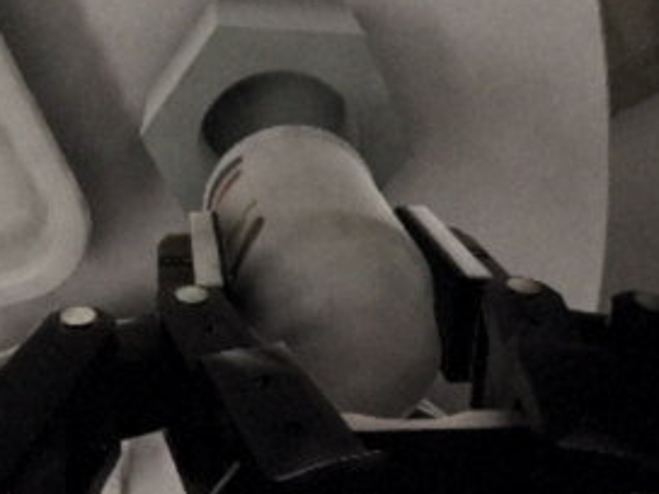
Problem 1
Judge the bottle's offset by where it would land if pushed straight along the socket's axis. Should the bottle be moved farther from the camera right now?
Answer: No
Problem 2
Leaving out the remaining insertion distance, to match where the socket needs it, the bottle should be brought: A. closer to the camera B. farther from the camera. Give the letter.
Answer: A
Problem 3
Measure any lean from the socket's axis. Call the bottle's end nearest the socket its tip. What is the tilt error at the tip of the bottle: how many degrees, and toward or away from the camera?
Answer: 7.0° away from the camera
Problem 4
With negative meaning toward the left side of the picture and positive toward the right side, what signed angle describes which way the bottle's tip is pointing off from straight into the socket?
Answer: -5.5°
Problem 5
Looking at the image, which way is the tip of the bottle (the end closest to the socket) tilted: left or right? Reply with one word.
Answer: left
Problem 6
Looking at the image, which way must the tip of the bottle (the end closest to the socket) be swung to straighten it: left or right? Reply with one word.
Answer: right
